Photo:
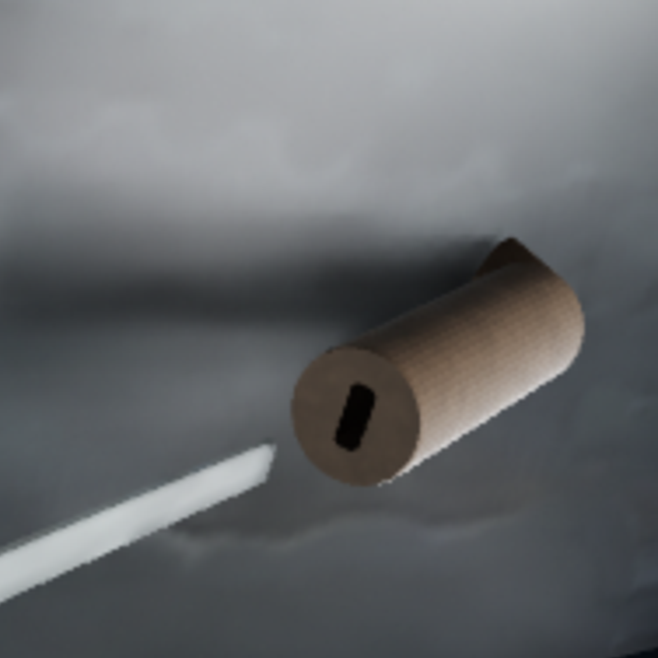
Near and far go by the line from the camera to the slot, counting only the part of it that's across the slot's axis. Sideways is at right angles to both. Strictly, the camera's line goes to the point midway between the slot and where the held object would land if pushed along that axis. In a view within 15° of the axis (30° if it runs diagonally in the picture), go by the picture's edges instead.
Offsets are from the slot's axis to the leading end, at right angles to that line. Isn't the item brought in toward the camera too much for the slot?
No
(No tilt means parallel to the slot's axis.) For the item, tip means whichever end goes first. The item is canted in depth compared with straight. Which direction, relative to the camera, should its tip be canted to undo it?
Toward the camera
